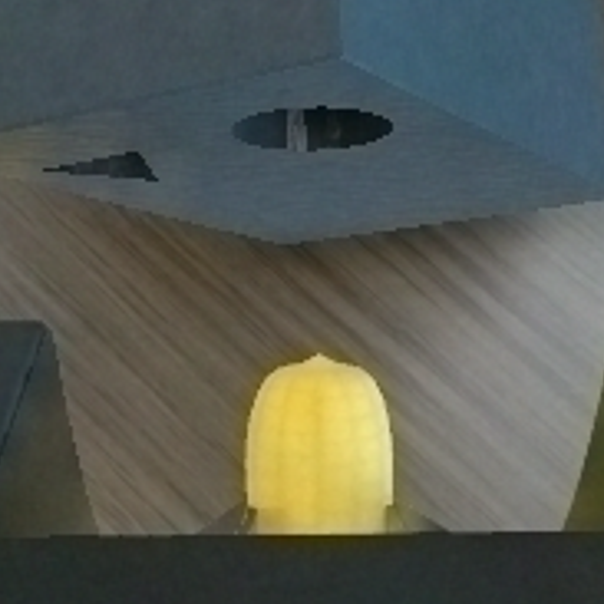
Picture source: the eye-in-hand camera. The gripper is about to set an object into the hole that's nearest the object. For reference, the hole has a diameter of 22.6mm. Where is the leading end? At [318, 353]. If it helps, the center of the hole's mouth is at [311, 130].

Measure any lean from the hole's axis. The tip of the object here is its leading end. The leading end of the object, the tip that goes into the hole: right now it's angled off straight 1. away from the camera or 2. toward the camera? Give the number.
2

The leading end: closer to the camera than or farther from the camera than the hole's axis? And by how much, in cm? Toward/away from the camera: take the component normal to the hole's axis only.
0.28 cm closer
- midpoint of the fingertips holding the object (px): [314, 533]
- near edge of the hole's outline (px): [311, 107]
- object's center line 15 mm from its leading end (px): [319, 482]
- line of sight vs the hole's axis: 75 degrees

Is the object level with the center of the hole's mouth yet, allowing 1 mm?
no
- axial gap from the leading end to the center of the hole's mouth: 2.95 cm
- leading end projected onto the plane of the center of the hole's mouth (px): [312, 124]
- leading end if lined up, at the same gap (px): [317, 355]
